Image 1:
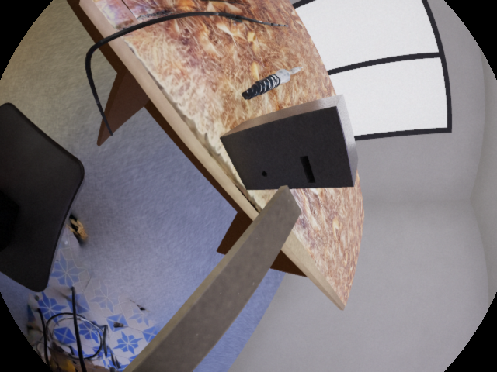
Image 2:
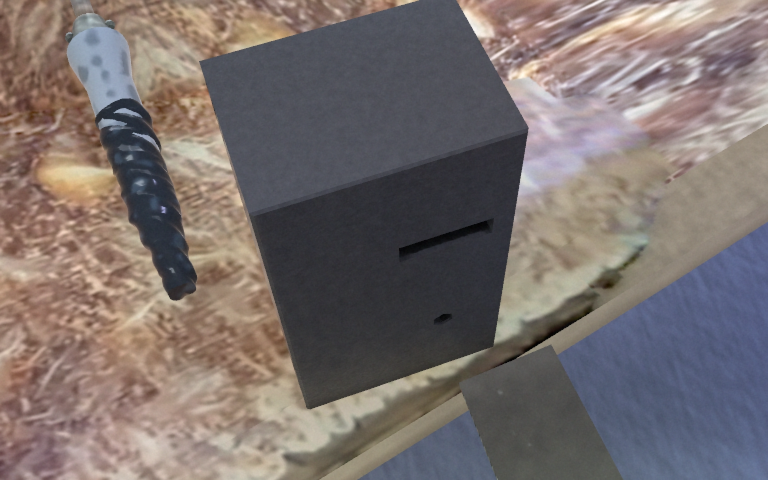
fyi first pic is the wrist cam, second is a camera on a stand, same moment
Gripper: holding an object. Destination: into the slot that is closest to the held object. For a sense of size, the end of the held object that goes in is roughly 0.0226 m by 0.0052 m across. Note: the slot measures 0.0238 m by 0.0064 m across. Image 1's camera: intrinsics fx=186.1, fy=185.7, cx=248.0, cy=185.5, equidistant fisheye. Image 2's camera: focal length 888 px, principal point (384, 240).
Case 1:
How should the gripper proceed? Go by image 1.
Tilt the object's tail end 2° nearer to the camera, pivoting on its leading end. Twist it 8° clockwise, as seen from its tail end. Then push it straight in.
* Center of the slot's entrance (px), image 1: (307, 170)
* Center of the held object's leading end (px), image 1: (291, 199)
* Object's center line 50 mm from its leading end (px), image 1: (247, 265)
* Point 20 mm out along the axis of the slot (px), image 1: (299, 185)
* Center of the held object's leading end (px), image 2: (505, 367)
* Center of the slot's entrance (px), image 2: (446, 240)
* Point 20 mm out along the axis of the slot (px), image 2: (479, 310)
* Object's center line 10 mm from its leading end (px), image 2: (524, 408)
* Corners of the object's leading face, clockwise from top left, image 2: (458, 382), (551, 344), (550, 351), (460, 389)
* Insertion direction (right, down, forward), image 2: [-0.33, -0.79, 0.51]
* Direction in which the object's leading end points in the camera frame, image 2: [-0.35, -0.81, 0.47]
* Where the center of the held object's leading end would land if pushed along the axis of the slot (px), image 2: (446, 240)
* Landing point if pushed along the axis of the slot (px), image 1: (307, 170)
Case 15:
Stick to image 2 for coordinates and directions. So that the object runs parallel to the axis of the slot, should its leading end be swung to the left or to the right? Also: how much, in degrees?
0°
